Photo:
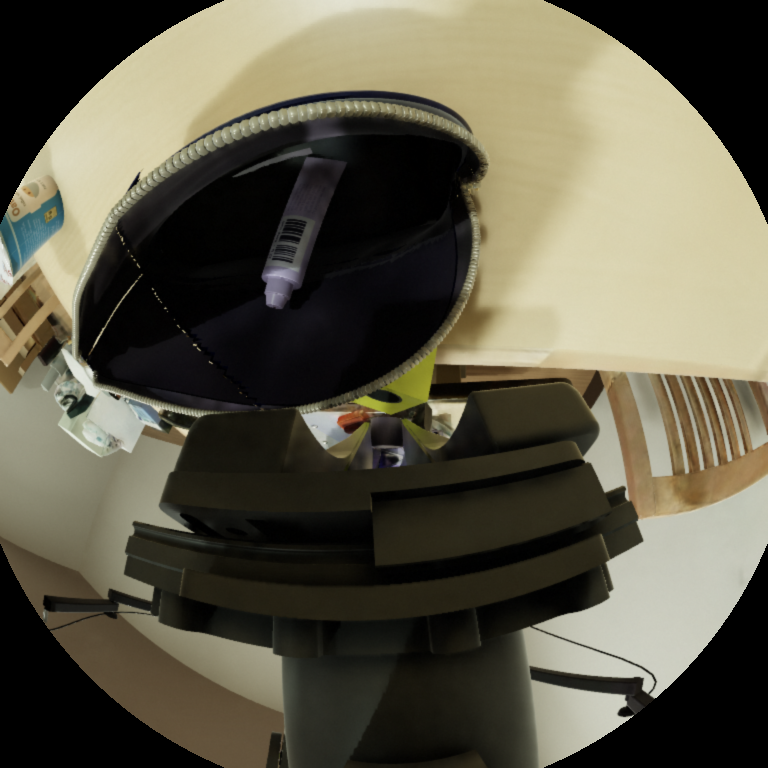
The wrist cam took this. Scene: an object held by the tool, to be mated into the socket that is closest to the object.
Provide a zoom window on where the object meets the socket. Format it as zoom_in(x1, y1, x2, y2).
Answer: zoom_in(340, 370, 440, 470)
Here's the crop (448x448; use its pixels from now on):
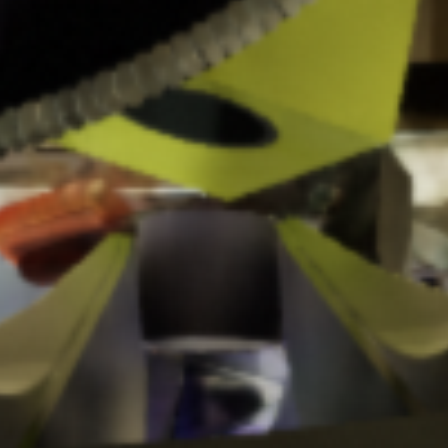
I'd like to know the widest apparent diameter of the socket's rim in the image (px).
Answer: 153
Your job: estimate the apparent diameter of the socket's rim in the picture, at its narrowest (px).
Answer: 45
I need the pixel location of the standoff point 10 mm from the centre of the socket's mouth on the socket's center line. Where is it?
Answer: [173, 194]
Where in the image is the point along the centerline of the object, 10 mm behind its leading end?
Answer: [209, 305]
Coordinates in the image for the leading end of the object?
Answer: [210, 225]
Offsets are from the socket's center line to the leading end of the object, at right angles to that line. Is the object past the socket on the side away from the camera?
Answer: Yes
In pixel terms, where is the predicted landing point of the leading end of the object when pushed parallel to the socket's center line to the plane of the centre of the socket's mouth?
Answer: [231, 136]
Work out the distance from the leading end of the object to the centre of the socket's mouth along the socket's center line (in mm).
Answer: 11.7
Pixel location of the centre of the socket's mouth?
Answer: [191, 117]
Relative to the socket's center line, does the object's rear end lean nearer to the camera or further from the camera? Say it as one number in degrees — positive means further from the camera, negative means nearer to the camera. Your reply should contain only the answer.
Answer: 0
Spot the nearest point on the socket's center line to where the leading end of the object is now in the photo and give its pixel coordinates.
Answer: [169, 208]
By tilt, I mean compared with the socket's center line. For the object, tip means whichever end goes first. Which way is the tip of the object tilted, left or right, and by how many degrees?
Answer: Left, 12 degrees
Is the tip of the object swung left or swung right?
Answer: It's swung left.
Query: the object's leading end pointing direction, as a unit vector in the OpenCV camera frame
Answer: [0.02, -0.94, 0.33]
